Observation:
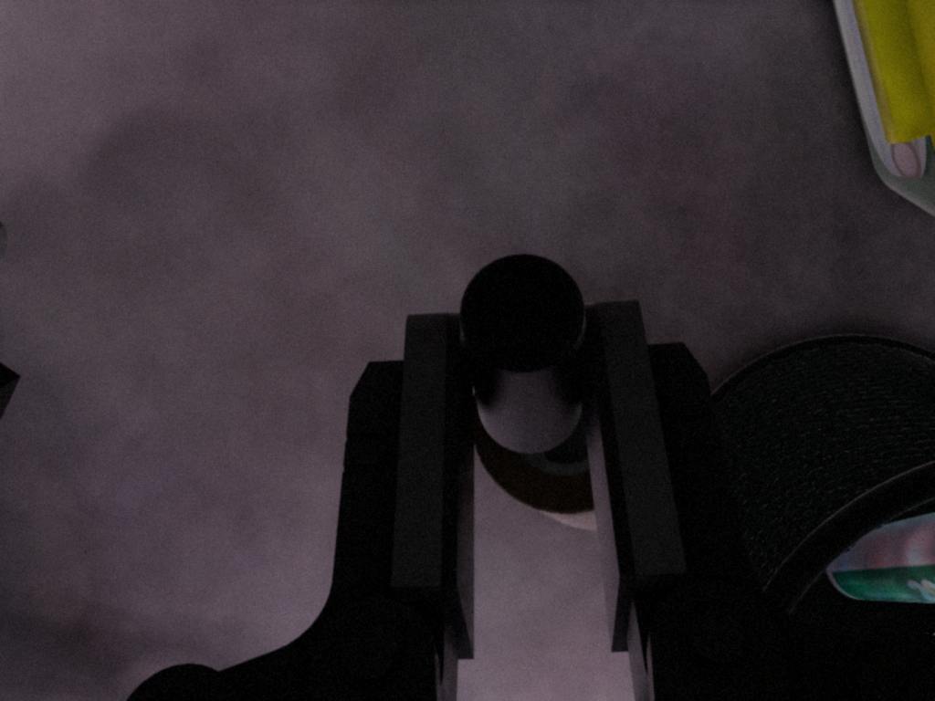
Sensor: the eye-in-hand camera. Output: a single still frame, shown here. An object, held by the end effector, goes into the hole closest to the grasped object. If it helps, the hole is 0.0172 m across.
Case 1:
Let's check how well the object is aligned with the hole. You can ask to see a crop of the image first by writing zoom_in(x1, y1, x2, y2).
zoom_in(350, 220, 730, 600)
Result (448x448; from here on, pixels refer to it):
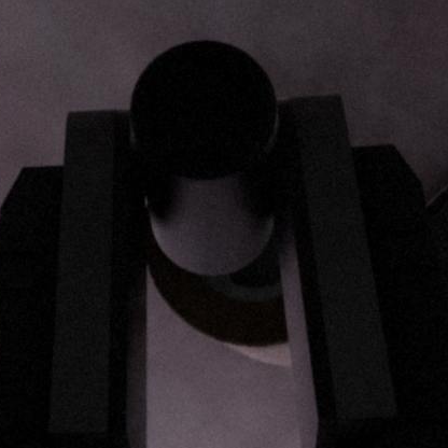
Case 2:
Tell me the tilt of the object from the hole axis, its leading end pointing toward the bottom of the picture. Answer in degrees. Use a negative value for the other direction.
+2
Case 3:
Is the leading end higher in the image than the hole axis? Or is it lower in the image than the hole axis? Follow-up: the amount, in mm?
lower, 2.1 mm
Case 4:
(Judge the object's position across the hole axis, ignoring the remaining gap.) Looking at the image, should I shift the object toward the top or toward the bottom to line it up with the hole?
Shift it toward the top of the image.
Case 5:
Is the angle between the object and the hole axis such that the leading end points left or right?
left
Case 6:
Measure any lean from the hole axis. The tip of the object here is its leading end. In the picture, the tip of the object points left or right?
left
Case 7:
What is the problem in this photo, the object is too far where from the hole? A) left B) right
A
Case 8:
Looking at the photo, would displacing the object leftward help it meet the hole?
No
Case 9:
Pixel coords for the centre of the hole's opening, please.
[254, 228]
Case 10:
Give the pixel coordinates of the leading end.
[212, 215]
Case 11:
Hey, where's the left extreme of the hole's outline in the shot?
[196, 231]
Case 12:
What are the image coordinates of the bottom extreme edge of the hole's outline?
[256, 287]
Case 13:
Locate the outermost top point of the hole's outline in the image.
[253, 171]
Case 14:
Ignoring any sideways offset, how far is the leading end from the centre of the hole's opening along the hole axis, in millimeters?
Hard to tell from nearly end-on: roughly 17 to 35 mm. A look from the side would settle it.
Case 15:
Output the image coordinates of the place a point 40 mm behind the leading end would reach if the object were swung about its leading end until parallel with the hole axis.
[134, 133]
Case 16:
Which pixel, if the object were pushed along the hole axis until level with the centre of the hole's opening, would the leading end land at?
[239, 243]
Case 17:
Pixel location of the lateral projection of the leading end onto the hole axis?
[230, 198]
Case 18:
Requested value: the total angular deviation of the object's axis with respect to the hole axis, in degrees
10°
